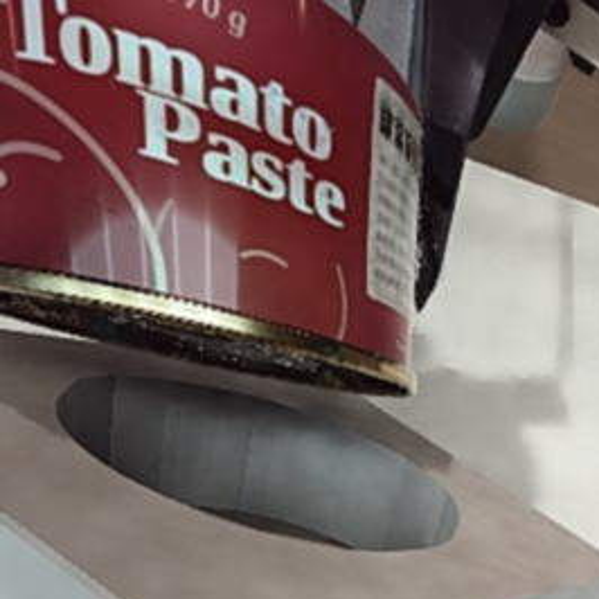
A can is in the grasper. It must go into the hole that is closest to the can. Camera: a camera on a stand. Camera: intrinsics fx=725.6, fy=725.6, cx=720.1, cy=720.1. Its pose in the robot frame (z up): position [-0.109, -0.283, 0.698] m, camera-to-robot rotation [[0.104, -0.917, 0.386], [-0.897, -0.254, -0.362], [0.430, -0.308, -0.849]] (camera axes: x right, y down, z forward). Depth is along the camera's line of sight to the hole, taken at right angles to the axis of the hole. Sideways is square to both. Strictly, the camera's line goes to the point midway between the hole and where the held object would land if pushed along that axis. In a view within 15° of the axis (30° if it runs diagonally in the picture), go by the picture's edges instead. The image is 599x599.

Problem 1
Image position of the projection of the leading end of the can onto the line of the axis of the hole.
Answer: [298, 376]
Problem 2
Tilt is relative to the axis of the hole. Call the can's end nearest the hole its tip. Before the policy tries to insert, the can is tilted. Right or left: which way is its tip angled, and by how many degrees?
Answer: Right, 8 degrees
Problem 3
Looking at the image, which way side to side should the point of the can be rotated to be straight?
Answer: Left
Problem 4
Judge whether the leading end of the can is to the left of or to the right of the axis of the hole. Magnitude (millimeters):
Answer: 11 mm left
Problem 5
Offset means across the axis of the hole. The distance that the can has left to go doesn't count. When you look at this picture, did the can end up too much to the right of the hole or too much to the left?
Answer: left
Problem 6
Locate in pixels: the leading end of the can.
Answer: [211, 353]
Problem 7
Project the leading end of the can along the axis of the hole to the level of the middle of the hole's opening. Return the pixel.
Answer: [200, 445]
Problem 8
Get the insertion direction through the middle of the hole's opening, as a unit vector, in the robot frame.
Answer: [-0.59, 0.03, -0.81]
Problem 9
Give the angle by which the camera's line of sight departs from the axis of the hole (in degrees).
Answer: 69
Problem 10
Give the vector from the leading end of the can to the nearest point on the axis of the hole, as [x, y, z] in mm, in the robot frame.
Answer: [4.8, -9.7, -3.9]
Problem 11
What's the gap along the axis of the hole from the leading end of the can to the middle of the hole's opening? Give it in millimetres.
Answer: 14 mm
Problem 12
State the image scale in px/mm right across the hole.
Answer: 7.3
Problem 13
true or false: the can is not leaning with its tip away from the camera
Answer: true
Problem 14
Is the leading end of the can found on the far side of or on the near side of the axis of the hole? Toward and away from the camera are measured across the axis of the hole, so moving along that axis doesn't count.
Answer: near side
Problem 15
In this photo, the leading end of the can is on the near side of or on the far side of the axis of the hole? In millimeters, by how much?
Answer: 3 mm to the near side
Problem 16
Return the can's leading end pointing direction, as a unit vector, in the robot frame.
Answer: [-0.79, -0.20, -0.58]
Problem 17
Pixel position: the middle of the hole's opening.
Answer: [283, 460]
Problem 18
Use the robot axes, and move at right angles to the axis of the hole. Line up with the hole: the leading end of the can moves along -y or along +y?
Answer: -y
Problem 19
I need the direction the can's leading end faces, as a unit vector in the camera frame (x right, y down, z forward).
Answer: [-0.16, 0.95, 0.26]
